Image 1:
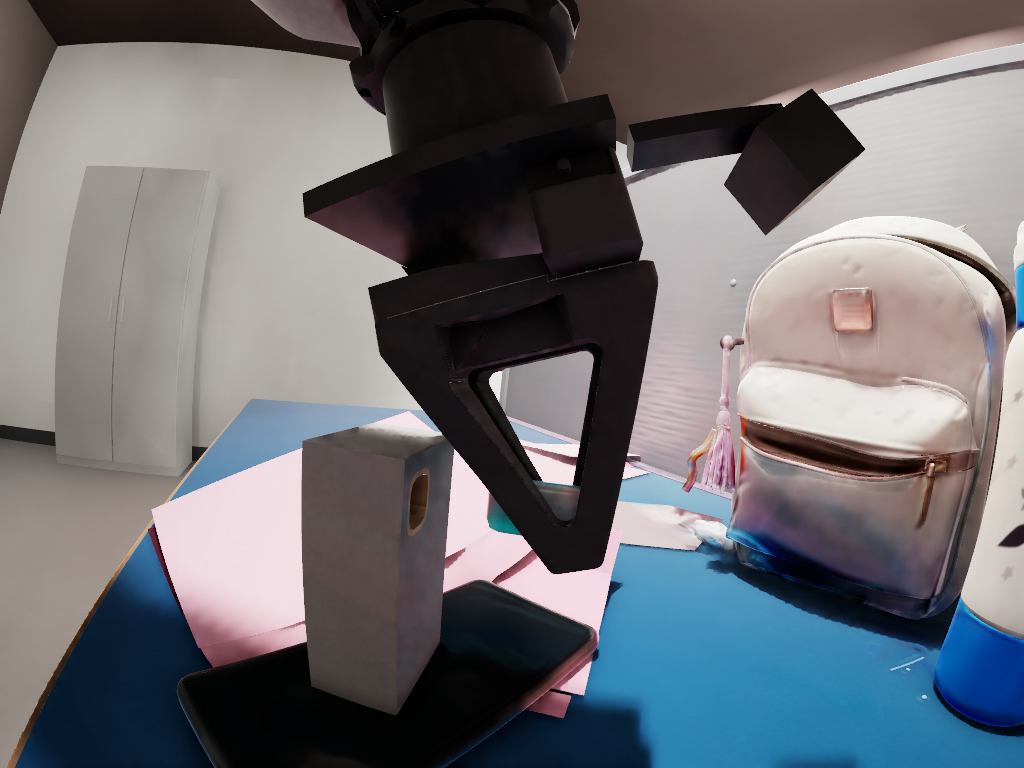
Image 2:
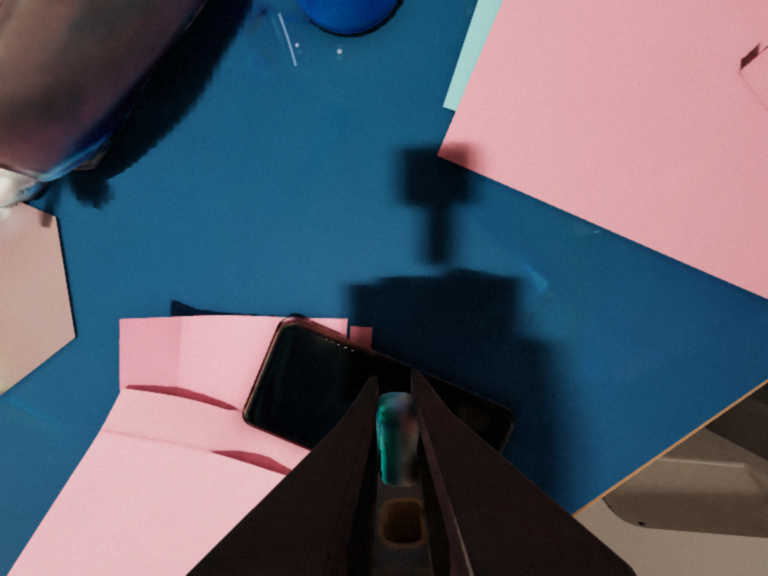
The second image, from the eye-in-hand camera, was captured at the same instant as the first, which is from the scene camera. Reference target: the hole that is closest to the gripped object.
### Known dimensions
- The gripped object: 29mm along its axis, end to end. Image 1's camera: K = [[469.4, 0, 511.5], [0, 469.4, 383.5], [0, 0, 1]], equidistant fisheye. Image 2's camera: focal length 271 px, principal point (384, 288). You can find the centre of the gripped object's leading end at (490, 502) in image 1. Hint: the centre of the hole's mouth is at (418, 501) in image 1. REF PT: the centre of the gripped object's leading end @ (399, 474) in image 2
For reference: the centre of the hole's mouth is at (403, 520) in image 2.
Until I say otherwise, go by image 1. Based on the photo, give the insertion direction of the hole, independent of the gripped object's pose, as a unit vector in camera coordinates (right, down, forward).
[-0.98, -0.11, 0.15]
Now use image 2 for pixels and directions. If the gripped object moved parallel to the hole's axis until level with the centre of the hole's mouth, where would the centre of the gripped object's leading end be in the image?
(404, 530)
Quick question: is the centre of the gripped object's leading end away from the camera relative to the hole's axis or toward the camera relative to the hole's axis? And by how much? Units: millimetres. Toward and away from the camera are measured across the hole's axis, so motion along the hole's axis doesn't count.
Toward, 4 mm
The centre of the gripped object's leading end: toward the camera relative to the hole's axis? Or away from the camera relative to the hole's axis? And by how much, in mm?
Toward, 4 mm
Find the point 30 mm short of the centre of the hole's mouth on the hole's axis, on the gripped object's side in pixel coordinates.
(396, 445)
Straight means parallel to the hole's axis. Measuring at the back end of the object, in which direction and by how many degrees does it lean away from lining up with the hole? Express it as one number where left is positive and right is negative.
-3°
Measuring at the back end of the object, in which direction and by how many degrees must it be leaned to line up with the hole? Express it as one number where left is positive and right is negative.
+3°
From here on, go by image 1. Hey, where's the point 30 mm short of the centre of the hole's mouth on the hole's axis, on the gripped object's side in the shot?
(517, 518)
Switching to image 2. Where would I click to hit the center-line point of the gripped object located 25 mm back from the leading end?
(397, 407)
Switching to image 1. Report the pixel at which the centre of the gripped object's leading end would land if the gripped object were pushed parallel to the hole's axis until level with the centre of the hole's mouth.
(419, 490)
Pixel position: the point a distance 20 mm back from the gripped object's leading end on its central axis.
(558, 512)
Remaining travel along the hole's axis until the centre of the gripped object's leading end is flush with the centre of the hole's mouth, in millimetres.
22 mm
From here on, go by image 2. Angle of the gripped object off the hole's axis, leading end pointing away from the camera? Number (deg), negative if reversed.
+1
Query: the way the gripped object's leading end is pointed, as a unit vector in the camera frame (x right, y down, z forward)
[0.04, 0.99, 0.10]
